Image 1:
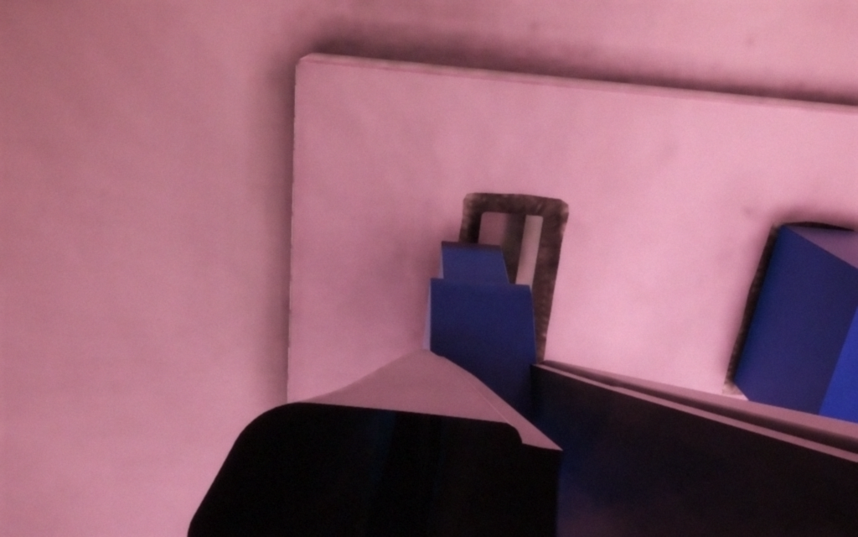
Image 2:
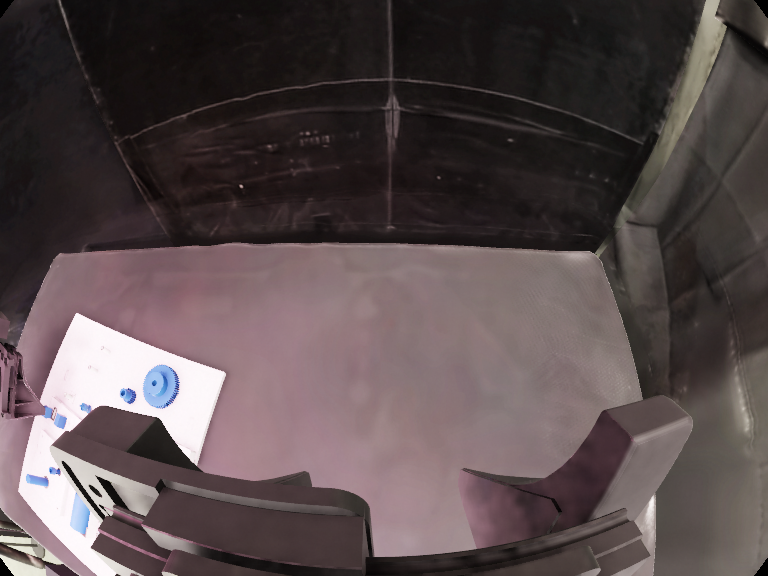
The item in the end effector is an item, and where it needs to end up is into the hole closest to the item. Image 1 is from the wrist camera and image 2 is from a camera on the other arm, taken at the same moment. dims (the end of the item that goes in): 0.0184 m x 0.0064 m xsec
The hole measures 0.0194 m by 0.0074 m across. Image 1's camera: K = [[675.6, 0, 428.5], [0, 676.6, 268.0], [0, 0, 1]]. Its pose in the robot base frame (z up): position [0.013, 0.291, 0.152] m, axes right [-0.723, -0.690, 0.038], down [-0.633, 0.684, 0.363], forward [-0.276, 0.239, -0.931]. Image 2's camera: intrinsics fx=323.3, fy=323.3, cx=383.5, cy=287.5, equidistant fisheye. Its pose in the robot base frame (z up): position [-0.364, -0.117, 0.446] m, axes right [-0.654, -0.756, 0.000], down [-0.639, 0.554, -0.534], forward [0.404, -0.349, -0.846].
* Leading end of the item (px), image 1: (461, 314)
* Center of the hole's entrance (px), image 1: (502, 291)
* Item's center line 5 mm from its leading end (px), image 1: (463, 340)
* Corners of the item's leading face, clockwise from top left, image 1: (441, 240), (501, 245), (479, 380), (426, 376)
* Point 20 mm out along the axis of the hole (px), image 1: (532, 379)
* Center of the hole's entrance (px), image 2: (54, 413)
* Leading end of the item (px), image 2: (51, 413)
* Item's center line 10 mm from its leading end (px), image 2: (46, 412)
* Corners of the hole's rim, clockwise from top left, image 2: (54, 408), (56, 409), (53, 419), (51, 418)
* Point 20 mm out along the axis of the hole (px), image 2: (45, 410)
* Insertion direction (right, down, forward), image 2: [0.00, 0.53, 0.85]
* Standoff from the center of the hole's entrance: 3.3 mm
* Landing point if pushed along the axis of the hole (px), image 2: (52, 413)
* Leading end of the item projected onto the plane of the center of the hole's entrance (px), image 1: (459, 302)
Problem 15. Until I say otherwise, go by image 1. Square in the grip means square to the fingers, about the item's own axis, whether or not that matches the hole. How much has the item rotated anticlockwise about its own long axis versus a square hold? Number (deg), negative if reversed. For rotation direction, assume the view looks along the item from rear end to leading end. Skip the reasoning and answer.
2
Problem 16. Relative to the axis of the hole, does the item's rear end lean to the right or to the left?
Left
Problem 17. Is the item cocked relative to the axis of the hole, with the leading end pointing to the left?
No
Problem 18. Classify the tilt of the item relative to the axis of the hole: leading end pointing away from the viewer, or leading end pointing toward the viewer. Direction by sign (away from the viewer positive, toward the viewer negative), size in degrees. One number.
-7
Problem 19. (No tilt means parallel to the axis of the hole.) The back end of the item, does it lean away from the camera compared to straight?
Yes
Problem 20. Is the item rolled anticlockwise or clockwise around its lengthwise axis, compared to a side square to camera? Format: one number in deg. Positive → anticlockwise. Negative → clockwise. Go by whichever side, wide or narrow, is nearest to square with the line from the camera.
-11
